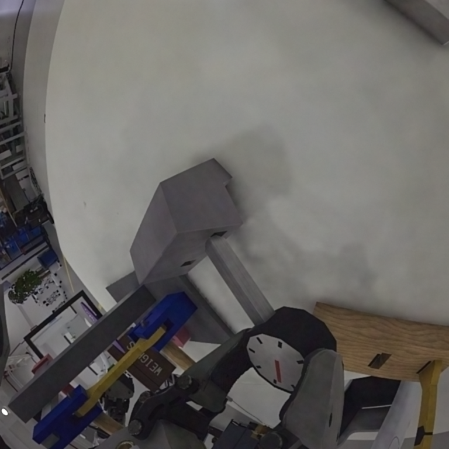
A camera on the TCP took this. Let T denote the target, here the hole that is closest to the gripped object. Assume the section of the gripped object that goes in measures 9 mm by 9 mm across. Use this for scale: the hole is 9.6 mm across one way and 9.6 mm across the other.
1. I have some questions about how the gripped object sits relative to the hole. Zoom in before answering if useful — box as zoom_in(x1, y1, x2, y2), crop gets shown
zoom_in(140, 210, 240, 310)
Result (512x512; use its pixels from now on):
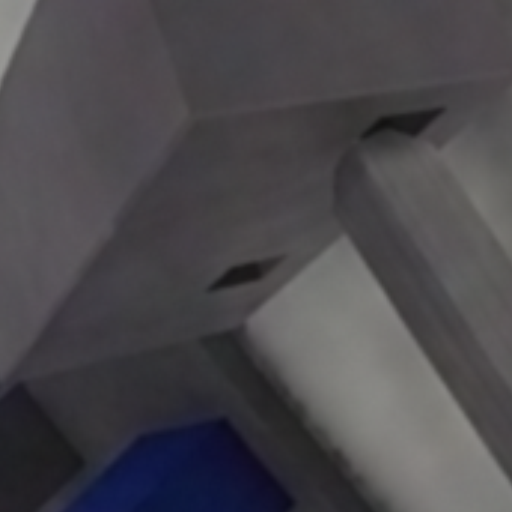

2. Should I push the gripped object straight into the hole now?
Not yet. Tilt the gripped object's tail end 10° left and 2° towards the camera, pivoting on its leading end. Twist it 4° clockwise, as seen from its tail end. Shift the gripped object 3.8 mm right and 9.5 mm away from the camera. Then push it straight in.

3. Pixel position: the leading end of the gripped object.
x=360, y=146

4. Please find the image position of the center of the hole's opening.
x=393, y=132

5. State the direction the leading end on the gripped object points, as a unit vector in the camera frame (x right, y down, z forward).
[-0.55, -0.79, 0.28]

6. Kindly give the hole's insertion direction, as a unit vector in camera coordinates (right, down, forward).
[-0.40, -0.86, 0.33]

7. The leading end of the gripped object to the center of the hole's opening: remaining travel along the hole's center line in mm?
2.9 mm

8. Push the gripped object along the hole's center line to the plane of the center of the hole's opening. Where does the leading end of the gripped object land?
x=350, y=121
